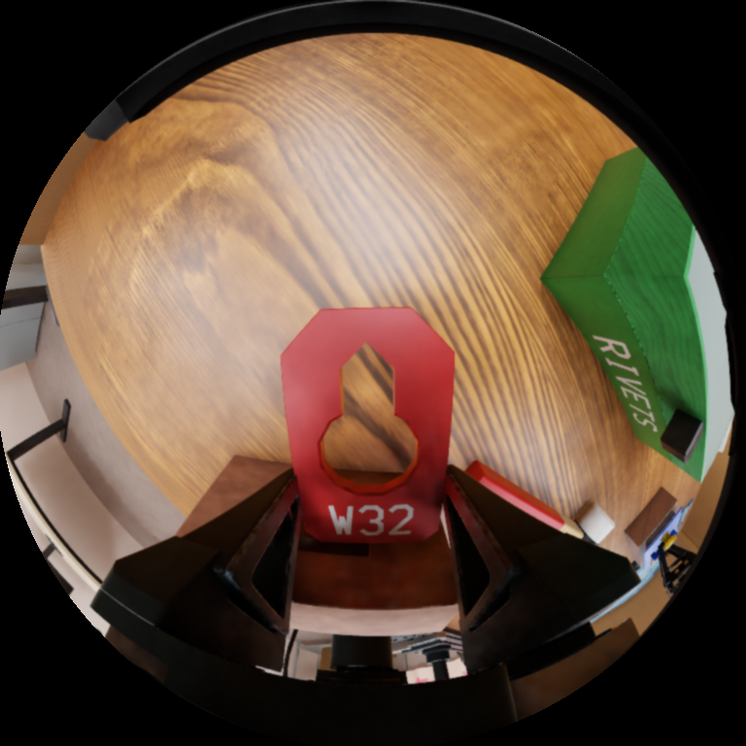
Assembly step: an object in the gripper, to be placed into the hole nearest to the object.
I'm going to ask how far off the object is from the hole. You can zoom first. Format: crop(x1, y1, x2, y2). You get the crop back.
crop(170, 220, 520, 570)
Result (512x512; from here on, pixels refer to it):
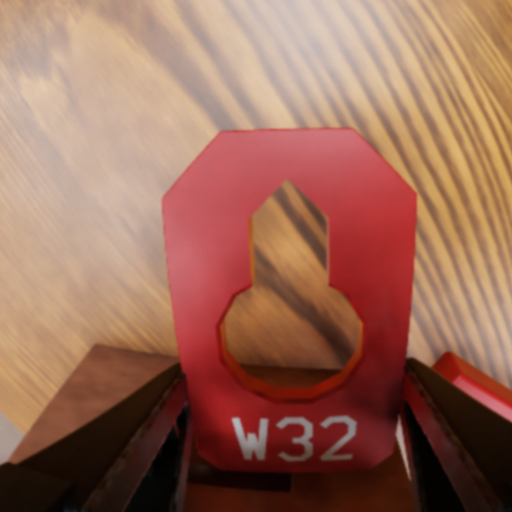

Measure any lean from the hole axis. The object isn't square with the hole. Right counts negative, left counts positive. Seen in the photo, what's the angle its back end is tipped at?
5.2°

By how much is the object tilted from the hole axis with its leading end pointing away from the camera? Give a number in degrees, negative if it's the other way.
-5.3

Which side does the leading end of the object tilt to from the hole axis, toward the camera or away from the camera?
Toward

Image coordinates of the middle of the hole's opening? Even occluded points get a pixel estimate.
(201, 474)

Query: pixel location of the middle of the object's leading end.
(296, 465)

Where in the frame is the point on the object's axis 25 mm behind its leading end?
(293, 402)

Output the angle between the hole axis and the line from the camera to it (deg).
36.8

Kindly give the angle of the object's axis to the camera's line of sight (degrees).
43.2

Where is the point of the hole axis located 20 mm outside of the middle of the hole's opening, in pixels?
(196, 433)

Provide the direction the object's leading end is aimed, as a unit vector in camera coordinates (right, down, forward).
[0.02, 0.98, 0.18]

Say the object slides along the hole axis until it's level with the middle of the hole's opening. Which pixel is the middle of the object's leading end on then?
(294, 479)
